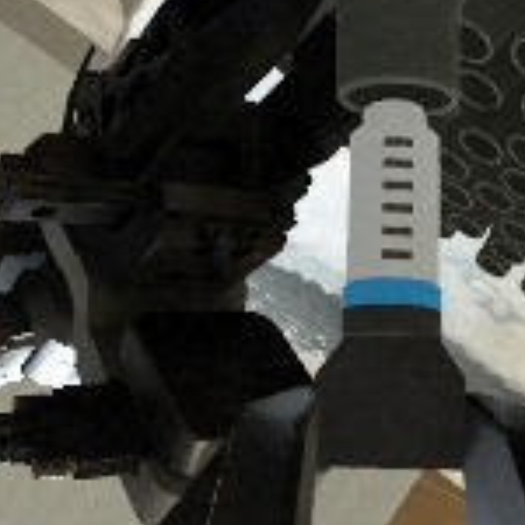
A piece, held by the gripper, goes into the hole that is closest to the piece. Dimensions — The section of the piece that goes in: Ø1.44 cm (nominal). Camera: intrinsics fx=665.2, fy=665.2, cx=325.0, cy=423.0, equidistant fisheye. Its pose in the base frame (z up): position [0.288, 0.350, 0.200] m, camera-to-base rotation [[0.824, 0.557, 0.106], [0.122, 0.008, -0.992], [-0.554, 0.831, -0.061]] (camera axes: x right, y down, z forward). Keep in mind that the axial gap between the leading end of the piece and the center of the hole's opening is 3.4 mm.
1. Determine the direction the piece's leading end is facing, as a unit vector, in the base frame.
[-0.53, 0.00, -0.85]
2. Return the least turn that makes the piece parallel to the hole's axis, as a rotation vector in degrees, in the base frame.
[7, 2, -4]
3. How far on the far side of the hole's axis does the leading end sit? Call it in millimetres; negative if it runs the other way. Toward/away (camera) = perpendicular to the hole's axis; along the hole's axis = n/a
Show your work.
Leading end at (394, 113), hole at (398, 101)
Gap along the axis ≈ 3.4 mm
Pushed straight in, it lands at (394, 94)
Its miss has a component of 6.7 px nearer to the camera
Scale that way ≈ 1.92 px/mm
Offset = 6.7 / 1.92 = 3.5 mm
So: -3.5
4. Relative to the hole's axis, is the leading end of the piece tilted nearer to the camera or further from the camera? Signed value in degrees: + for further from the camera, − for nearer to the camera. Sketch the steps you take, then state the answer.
If it were straight, the piece would be seen about 72° from end-on
It's seen about 63° from end-on
Its back end leans 72 - 63 = 9° nearer to the camera, so its leading end points further from the camera
So: 9
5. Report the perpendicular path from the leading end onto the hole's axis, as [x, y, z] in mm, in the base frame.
[0.9, -3.2, -1.1]
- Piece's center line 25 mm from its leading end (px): (393, 255)
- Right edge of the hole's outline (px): (452, 102)
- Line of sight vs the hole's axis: 71°
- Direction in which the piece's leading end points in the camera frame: [0.03, -1.00, -0.01]
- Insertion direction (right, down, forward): [0.02, -0.99, -0.15]
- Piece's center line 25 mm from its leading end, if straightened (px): (392, 259)
